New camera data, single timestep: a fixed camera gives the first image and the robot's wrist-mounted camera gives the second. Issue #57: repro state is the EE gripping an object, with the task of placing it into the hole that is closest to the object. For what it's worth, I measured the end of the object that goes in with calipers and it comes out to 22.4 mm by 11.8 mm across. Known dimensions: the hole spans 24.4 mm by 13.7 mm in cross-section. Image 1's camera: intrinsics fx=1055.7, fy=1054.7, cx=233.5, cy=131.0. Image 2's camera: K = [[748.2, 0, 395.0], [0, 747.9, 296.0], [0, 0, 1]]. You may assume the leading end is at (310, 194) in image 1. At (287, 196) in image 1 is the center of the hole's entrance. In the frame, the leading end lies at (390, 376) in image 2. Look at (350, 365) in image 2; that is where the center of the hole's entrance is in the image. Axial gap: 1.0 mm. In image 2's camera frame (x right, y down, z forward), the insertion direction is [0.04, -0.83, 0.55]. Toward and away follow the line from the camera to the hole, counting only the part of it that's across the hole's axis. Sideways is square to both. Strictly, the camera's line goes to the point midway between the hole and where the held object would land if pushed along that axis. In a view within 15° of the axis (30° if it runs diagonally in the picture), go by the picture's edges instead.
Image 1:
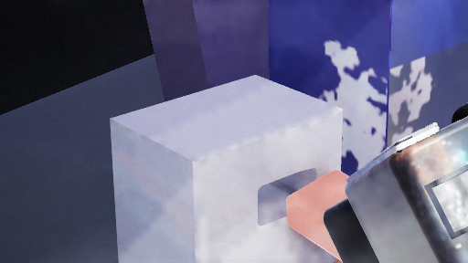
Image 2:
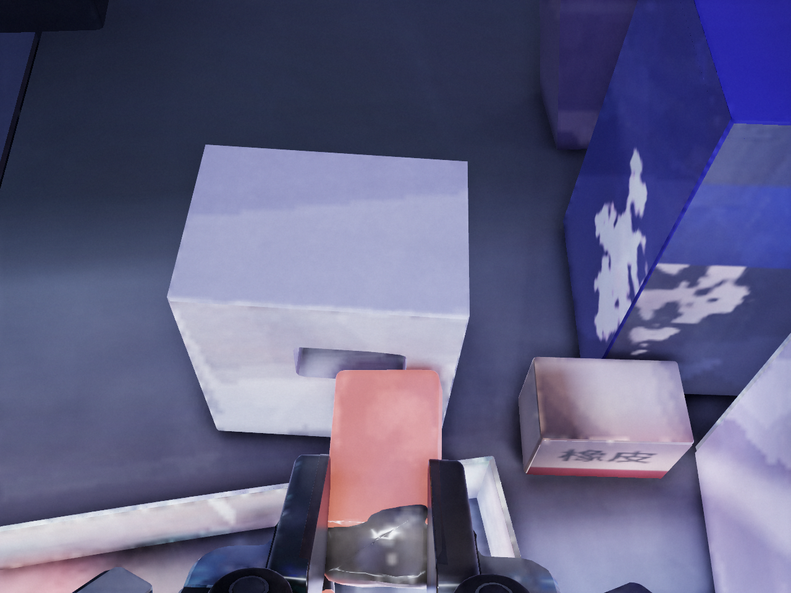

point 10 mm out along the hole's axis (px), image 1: (310, 207)
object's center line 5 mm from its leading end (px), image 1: (322, 201)
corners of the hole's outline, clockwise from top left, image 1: (257, 187), (317, 164), (316, 204), (257, 228)
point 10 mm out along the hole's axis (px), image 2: (346, 407)
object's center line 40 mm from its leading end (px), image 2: (380, 568)
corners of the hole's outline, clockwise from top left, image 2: (292, 346), (408, 353), (404, 383), (296, 376)
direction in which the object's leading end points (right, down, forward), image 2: [0.04, -0.89, 0.45]
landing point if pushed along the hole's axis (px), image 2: (390, 372)
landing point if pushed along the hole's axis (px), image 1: (308, 193)
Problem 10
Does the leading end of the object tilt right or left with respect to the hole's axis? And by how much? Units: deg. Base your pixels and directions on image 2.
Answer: left, 0.4 degrees
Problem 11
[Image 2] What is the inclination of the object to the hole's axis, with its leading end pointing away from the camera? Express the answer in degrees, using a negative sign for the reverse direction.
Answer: -6.8
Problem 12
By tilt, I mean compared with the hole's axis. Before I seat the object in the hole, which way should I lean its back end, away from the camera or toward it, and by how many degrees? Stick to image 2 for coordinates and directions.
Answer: Toward the camera, by 6.8 degrees.
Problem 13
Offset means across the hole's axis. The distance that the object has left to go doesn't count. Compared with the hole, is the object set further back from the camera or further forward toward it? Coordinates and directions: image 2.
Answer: Further back
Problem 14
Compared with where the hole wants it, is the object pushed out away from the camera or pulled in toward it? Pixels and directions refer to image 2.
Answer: Pushed out
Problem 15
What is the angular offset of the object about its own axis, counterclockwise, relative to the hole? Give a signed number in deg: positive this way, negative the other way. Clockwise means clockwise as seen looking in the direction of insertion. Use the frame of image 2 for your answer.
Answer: 10.5
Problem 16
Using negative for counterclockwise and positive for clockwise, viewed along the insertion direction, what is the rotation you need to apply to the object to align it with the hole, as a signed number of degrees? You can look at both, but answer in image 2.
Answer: +10.5°
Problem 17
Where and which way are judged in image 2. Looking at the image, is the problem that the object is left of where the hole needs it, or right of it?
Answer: It's right of it.
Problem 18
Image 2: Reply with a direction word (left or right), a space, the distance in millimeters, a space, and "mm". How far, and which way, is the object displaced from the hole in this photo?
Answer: right 8.8 mm
